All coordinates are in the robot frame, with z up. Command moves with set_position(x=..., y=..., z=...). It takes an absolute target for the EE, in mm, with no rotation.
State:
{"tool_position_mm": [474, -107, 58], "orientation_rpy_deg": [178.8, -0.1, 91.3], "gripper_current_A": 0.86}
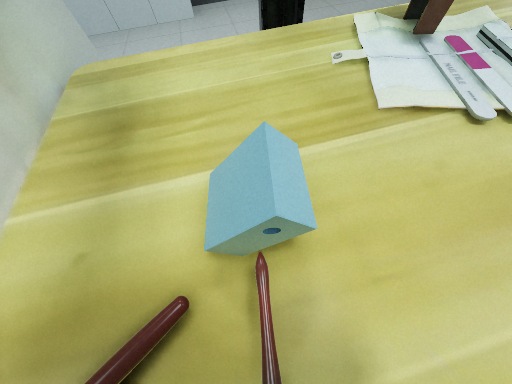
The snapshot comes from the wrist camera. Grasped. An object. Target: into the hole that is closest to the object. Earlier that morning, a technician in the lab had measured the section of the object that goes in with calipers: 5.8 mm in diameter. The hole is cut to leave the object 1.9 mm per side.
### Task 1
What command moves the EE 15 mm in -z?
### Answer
set_position(x=474, y=-107, z=43)
